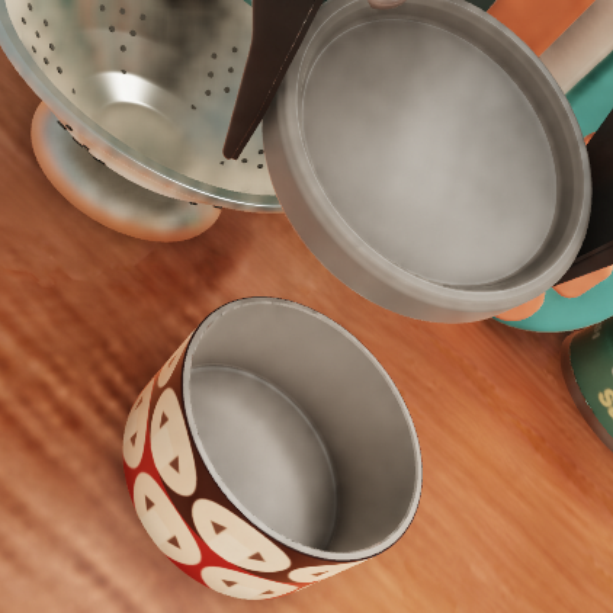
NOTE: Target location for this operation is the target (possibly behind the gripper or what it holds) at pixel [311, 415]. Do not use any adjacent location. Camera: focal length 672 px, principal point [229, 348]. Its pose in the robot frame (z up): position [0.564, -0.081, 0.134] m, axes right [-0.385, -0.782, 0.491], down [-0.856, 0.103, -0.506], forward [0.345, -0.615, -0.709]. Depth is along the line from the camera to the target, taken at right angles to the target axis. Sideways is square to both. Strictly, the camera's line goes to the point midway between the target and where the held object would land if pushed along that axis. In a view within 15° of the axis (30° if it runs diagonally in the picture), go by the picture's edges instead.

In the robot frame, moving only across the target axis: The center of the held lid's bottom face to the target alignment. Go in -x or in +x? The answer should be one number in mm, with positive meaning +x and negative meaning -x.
-31.5

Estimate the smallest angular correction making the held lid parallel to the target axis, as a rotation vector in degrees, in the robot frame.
[17, 13, 0]

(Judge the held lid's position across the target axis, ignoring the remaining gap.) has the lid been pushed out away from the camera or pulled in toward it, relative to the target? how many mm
pushed out away from the camera, 23.5 mm

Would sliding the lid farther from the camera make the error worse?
Yes

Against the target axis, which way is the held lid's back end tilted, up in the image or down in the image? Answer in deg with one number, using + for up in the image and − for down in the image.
-5

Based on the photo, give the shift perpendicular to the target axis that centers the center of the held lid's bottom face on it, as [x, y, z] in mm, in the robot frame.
[-31.5, 11.9, 0.0]

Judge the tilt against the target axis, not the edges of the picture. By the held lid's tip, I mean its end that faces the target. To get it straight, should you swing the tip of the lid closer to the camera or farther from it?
closer

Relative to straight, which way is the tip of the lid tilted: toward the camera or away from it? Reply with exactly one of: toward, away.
away

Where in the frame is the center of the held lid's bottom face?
[420, 161]

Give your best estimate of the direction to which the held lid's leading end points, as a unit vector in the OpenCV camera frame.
[-0.31, 0.25, 0.92]

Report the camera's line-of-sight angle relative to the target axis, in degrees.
46

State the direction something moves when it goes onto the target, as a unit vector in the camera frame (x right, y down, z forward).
[-0.49, 0.51, 0.71]

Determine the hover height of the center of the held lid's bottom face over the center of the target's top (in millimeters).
45.5

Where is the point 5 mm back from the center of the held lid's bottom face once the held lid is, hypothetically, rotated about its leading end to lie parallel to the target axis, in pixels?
[438, 142]

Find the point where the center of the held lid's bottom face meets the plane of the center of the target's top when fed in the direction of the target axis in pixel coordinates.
[291, 292]
